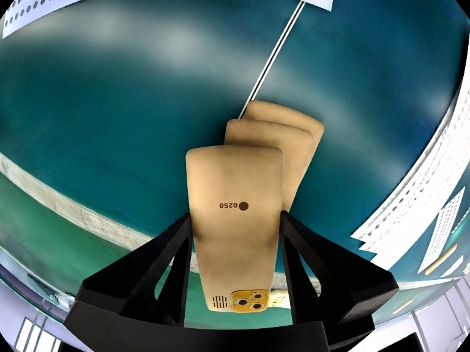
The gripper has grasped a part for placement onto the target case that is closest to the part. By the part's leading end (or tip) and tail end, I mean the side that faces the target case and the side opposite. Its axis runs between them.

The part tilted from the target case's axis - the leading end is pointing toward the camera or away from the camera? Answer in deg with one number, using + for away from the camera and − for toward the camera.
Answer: 16
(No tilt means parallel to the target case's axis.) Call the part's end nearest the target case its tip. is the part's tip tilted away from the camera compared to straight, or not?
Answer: yes
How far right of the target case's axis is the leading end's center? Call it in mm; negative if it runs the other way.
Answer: -14.4
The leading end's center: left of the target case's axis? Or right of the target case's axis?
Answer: Left
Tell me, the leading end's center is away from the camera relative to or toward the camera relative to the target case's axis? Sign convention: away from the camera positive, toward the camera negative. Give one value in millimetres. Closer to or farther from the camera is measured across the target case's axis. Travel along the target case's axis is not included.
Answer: 6.6
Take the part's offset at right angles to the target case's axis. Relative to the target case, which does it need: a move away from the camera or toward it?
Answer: toward
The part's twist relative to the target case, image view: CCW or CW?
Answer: CCW
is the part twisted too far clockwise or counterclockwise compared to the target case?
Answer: counterclockwise
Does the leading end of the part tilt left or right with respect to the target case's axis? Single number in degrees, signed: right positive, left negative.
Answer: -1
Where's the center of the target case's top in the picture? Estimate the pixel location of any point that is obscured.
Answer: (254, 218)
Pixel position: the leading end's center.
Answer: (236, 248)
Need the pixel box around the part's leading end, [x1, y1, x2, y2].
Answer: [184, 144, 283, 307]
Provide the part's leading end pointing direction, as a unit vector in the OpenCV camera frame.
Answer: [-0.02, -0.27, 0.96]
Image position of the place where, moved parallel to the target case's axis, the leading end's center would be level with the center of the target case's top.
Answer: (235, 225)
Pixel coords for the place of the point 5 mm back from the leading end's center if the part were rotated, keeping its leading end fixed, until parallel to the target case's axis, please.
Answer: (236, 254)
